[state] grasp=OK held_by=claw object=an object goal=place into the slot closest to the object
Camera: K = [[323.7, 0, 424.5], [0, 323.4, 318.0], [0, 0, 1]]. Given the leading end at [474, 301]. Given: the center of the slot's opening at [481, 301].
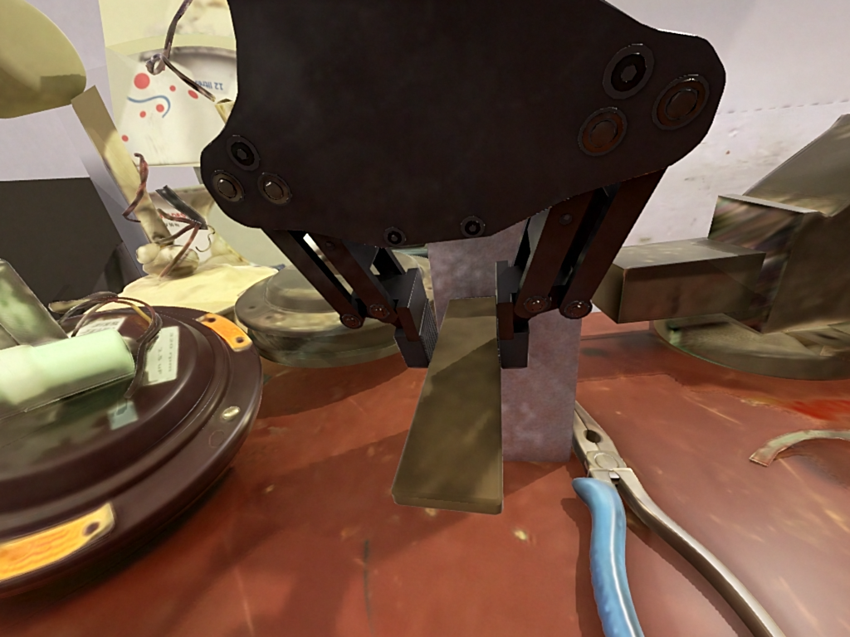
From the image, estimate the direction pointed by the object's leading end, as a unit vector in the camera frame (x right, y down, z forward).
[0.19, -0.47, 0.86]
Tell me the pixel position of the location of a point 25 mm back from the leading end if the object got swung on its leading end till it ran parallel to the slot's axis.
[473, 326]
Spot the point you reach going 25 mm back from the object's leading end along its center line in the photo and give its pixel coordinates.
[470, 328]
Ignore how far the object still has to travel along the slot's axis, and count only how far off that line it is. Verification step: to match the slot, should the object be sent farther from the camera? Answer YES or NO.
YES
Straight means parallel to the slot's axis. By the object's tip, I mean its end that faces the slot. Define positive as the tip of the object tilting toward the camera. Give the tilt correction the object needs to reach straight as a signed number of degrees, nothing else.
-2
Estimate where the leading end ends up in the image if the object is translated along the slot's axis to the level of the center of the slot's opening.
[474, 298]
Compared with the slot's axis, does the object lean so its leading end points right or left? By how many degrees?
3 degrees right
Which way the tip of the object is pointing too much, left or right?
It points too much to the right.
